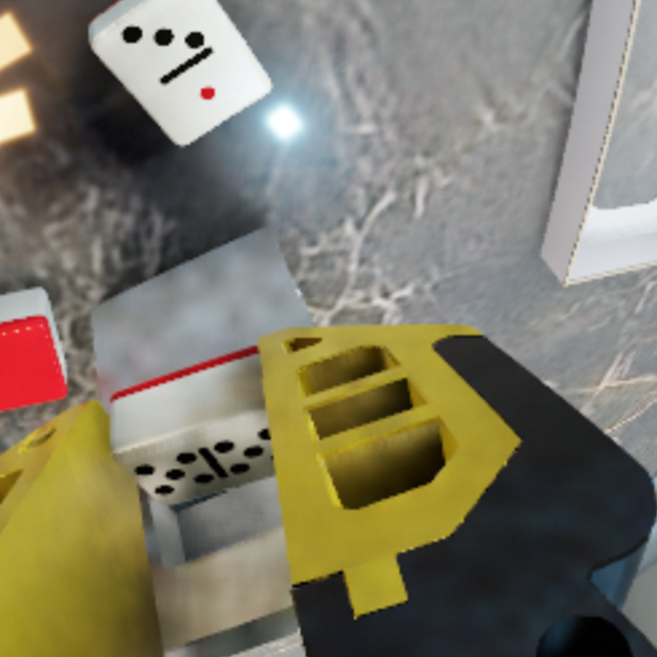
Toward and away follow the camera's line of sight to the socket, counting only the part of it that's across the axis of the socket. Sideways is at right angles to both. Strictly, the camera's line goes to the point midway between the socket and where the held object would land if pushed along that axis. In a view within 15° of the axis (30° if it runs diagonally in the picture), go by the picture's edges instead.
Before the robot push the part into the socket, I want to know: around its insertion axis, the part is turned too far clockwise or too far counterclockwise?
Too far clockwise
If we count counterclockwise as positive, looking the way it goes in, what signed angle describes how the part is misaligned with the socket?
-7°
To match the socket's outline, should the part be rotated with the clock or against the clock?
against
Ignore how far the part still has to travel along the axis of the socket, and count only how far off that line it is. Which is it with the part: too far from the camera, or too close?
Too far from the camera, 6.4 mm.
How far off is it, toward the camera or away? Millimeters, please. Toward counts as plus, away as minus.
-6.4 mm
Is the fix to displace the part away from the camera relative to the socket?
No
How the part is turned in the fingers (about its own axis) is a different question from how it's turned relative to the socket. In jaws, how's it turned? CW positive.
+2°
